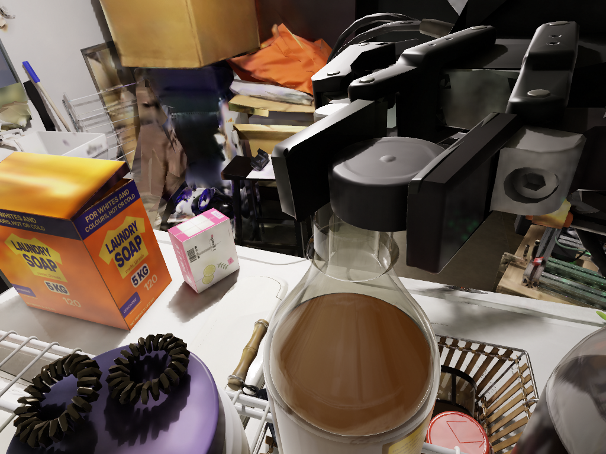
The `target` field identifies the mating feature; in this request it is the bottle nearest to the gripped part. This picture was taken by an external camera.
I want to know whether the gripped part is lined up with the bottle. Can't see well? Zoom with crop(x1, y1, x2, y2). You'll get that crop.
crop(240, 120, 510, 390)
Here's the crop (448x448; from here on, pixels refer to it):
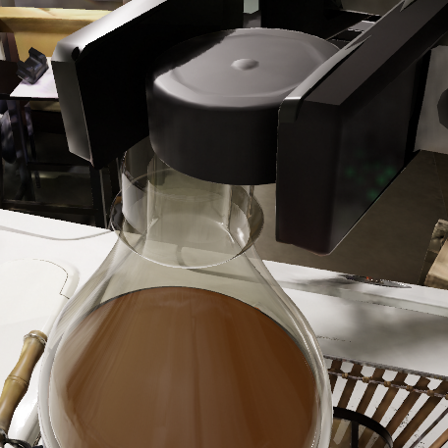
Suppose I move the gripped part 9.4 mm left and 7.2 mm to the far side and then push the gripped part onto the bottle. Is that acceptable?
Not yet. Swing the gripped part's upper end 4° right, pivoting on its bottom. Then make that move, and slide it straight on.
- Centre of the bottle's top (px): (187, 158)
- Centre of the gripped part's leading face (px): (245, 130)
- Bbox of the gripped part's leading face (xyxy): [150, 87, 347, 187]
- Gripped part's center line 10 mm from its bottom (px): (245, 73)
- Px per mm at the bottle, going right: 5.6
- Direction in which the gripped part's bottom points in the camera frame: [0.14, 0.82, 0.56]
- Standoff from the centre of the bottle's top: 10.4 mm
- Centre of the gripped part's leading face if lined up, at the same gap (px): (188, 107)
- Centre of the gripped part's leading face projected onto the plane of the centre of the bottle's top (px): (240, 184)
